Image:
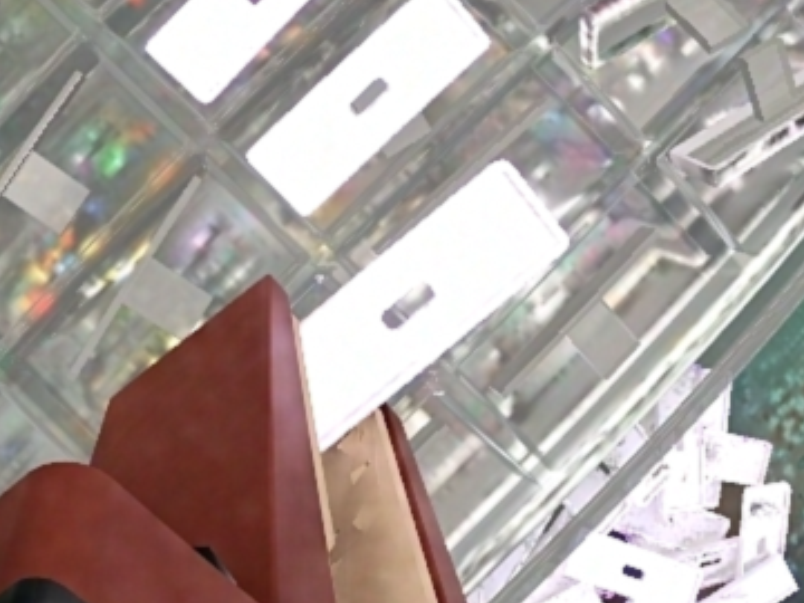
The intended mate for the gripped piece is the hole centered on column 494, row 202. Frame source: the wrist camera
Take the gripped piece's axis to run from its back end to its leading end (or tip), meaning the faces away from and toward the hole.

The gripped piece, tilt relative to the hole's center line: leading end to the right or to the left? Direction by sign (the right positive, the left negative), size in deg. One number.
0
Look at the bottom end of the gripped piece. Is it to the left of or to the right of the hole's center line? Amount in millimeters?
14.8 mm left
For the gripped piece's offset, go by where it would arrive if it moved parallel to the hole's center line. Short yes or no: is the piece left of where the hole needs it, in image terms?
Yes
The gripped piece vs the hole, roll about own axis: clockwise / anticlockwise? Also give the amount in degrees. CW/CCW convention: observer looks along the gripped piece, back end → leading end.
5 degrees clockwise
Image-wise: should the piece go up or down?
Up
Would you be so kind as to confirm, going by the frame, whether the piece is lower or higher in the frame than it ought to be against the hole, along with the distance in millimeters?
Lower, 13.3 mm
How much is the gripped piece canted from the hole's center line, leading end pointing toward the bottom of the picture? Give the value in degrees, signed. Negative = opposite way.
-6
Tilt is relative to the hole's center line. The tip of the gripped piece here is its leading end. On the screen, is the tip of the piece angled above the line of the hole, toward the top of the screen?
Yes
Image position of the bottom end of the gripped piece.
(406, 304)
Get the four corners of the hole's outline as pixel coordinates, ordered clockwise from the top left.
(333, 254), (541, 48), (644, 156), (444, 364)
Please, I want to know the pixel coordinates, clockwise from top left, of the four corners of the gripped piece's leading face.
(244, 369), (499, 156), (566, 242), (315, 450)
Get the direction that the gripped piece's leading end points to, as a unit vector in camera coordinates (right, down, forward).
[-0.08, -0.16, 0.98]
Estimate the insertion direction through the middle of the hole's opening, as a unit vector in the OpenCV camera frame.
[-0.08, -0.06, 0.99]
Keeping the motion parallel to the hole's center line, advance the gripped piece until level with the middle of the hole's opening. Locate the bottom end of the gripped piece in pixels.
(386, 299)
